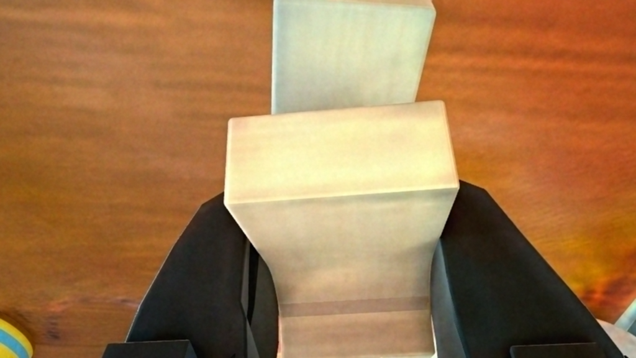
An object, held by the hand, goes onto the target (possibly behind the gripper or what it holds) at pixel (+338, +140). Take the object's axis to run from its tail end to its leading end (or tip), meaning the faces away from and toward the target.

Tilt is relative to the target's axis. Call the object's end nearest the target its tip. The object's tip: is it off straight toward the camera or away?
Toward, by 23.1°.
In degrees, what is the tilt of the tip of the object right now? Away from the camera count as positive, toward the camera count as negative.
-23.1°
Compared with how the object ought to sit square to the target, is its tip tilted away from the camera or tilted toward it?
Toward it
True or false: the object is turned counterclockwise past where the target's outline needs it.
True
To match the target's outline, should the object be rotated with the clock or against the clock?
with
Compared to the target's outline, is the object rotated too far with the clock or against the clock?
against
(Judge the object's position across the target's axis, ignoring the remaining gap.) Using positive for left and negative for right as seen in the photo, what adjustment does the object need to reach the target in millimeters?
+0.8 mm
